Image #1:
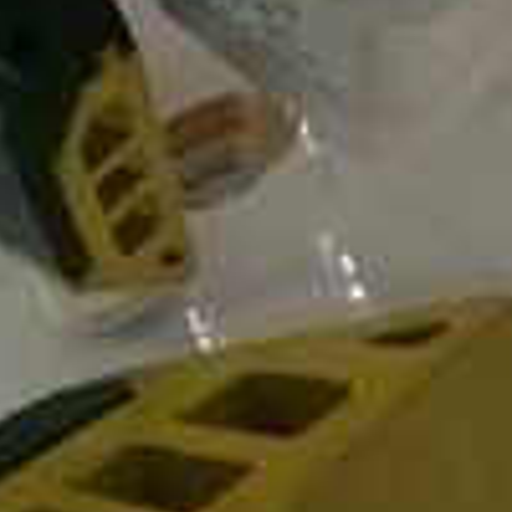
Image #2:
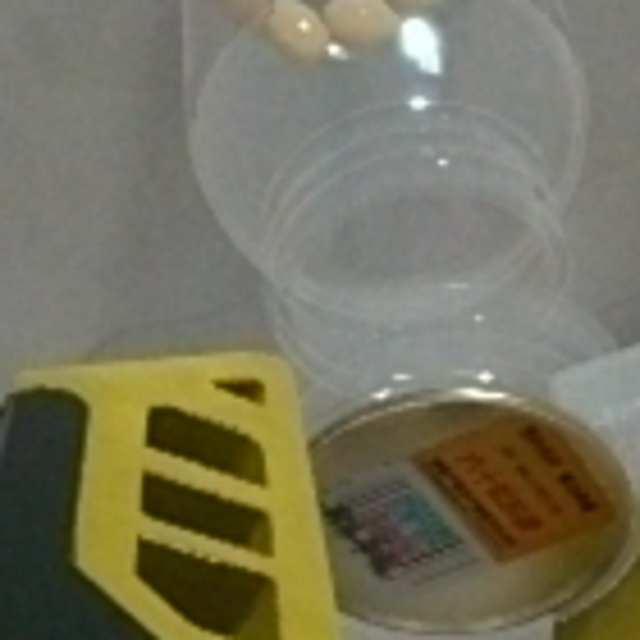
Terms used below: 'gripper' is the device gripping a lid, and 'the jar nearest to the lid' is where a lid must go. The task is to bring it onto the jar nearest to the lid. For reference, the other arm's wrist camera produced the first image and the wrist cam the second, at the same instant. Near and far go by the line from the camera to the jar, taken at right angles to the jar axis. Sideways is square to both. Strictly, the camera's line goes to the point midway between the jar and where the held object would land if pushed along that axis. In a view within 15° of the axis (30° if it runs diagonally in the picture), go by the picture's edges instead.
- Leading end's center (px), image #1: [242, 207]
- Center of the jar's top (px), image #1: [262, 274]
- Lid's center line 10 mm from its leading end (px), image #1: [223, 166]
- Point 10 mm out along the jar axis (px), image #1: [245, 232]
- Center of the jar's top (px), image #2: [426, 303]
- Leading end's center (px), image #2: [447, 414]
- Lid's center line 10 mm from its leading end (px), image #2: [451, 486]
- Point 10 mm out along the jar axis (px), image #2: [438, 365]
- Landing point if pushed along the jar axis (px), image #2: [427, 313]
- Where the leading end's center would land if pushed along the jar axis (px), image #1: [270, 273]
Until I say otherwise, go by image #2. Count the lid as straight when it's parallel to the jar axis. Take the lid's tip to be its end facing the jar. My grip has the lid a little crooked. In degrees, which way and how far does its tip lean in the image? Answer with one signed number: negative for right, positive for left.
-6°
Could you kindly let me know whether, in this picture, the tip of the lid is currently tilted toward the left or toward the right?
The tip is tilted toward the right.
